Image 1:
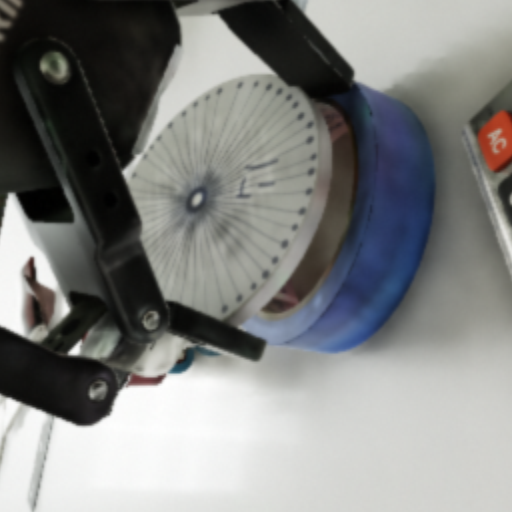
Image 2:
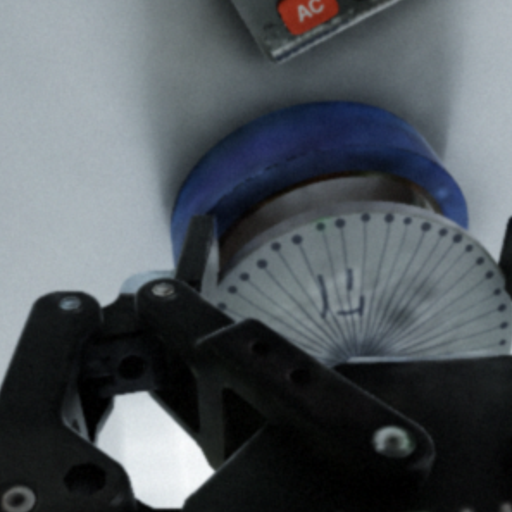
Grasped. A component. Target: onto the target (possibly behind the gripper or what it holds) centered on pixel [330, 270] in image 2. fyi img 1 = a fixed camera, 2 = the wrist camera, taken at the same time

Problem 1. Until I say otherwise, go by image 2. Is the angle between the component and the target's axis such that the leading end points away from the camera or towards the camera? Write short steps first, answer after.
If it were straight, the component would be seen about 59° from end-on
It's seen about 39° from end-on
Its tail end leans 59 - 39 = 20° towards the camera, so its leading end points away from the camera
Answer: Away

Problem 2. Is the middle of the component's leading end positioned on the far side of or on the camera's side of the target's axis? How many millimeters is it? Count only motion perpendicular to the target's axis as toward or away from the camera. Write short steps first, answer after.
Image 2: leading end at (354, 348), target at (330, 270)
Image 1: leading end at (215, 209), target at (288, 207)
Let g be the gap along the axis, d the offset away from image 2's camera, and s the offset to the right in image 2
s ≈ -1.4 mm
In image 2 it looks 26.2 mm out along the axis: 0.77 g + 0.64 d = 26.2
In image 1 it looks 7.9 mm across the axis (down is positive): 0.57 d + 0.82 s = 7.9
Solving: g = 20.8 mm, d = 15.9 mm
Answer: Far side, 15.9 mm

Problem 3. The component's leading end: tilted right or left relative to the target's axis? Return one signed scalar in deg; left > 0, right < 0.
-4
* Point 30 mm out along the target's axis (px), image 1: (211, 185)
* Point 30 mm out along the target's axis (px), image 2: (358, 345)
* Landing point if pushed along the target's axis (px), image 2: (336, 300)
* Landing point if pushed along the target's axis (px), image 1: (265, 223)

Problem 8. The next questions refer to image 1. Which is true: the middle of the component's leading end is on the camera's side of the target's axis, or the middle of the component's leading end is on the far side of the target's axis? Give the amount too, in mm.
Far side, 14.2 mm
